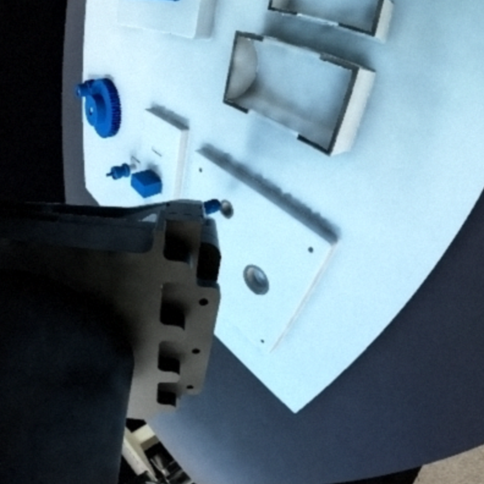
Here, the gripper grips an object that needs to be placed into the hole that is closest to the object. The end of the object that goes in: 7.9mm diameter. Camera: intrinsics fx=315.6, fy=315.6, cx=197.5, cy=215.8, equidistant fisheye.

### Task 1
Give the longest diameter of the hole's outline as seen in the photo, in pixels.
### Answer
14
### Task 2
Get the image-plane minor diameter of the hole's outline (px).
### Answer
9
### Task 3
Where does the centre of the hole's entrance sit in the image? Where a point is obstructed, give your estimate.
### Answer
(226, 209)
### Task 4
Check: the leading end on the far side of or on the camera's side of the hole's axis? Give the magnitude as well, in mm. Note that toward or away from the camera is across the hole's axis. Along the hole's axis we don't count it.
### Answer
5.3 mm to the camera's side
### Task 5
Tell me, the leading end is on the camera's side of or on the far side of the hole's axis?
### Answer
Camera's side
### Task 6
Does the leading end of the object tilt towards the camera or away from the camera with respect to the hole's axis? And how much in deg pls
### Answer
Unclear from this view: probably between 10° towards and 21° away. A closer look or another angle would help.
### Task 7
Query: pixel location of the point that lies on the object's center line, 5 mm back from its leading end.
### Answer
(210, 206)
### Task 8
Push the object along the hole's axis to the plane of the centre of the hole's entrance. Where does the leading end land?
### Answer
(228, 200)
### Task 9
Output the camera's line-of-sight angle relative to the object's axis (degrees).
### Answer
42
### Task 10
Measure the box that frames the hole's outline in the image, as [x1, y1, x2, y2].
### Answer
[221, 202, 231, 215]
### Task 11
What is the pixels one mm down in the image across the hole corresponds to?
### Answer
1.6
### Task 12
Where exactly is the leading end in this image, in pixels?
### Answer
(215, 205)
